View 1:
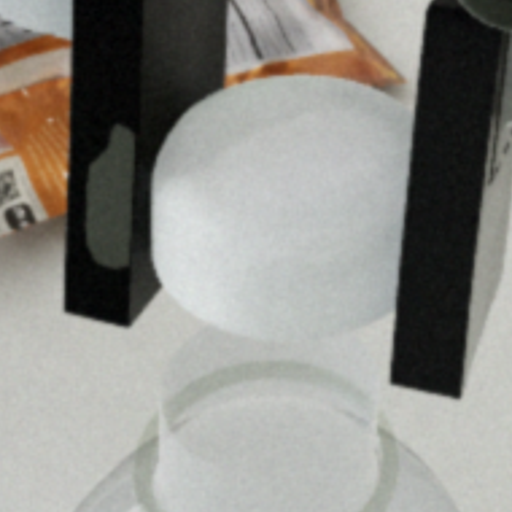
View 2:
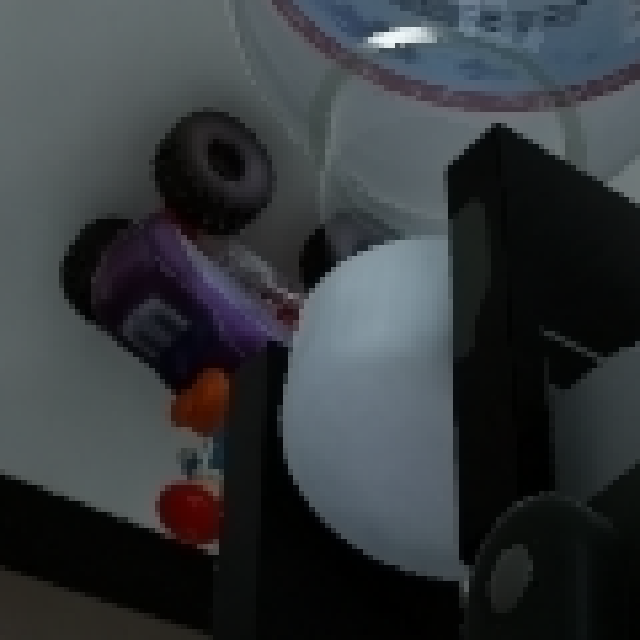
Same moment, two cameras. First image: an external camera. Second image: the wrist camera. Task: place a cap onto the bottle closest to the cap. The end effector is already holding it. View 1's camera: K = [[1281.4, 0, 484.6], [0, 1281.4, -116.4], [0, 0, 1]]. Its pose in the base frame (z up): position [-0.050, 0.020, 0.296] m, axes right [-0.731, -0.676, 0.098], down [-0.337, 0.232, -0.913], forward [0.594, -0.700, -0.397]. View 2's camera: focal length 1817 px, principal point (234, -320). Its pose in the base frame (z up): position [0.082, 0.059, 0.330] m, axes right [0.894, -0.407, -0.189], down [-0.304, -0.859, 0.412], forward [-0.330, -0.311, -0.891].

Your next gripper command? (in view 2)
Shift the cap 3.4 mm to the left and 2.8 mm toward the viewer. Then guide it straight on.
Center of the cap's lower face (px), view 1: (297, 240)
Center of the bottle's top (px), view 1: (271, 385)
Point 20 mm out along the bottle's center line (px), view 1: (278, 228)
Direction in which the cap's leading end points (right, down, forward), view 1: [-0.08, 0.91, 0.41]
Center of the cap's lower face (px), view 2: (455, 363)
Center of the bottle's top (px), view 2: (435, 214)
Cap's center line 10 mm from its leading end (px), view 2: (444, 451)
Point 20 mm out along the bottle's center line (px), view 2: (413, 373)
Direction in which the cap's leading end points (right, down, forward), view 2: [0.20, -0.39, 0.90]
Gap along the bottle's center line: 15.2 mm
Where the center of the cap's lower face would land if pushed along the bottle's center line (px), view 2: (468, 243)
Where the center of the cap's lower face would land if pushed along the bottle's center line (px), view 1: (291, 356)
